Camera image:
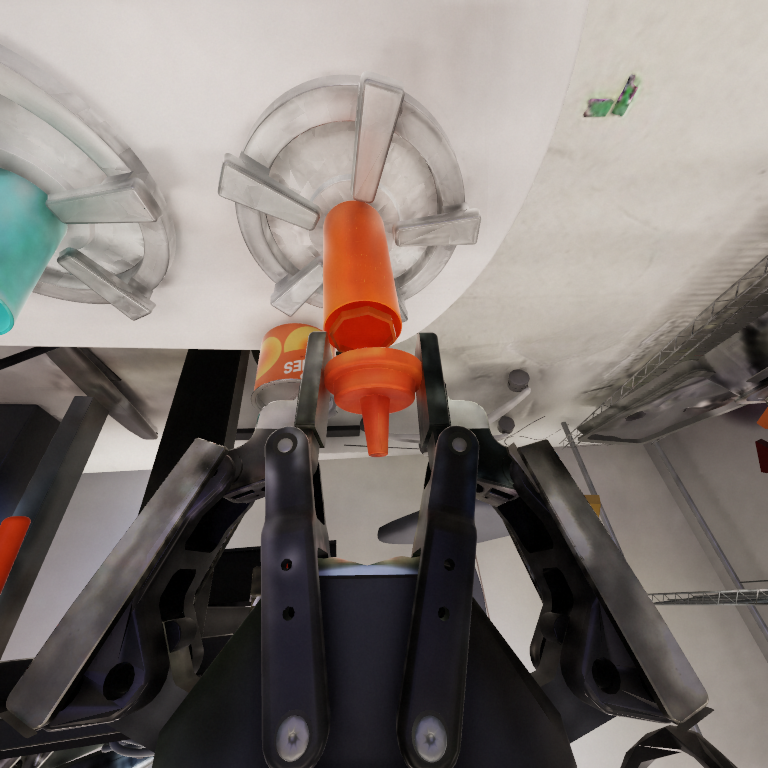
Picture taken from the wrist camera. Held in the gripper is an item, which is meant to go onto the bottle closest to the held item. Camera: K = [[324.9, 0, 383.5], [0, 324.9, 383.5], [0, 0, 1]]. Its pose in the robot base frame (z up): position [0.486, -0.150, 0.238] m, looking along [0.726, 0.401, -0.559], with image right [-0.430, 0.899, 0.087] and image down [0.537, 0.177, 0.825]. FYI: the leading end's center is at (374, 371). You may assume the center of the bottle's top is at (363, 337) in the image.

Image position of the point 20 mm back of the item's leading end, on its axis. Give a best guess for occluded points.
(374, 424)

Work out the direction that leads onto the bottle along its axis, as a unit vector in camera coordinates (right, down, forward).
[-0.09, -0.82, 0.56]

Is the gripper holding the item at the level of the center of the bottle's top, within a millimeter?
No

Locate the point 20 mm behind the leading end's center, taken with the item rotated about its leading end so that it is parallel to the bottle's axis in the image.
(378, 420)

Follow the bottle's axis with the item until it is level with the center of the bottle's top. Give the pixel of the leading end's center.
(369, 315)

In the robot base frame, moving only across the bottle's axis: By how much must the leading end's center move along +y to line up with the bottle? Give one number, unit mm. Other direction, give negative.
2.8

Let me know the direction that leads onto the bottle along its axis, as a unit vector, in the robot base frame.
[0.00, 0.00, -1.00]

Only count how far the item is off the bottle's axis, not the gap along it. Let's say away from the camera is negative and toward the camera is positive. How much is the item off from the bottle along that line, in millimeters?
+12.6 mm

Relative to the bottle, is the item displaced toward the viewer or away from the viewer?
Toward the viewer

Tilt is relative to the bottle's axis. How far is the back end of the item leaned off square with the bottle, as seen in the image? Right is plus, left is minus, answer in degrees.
-4°

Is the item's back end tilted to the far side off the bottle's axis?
Yes

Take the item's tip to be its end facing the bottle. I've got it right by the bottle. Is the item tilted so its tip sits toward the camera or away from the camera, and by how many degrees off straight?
Tip toward the camera, 11°

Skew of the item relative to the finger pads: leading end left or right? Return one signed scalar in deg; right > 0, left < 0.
-1
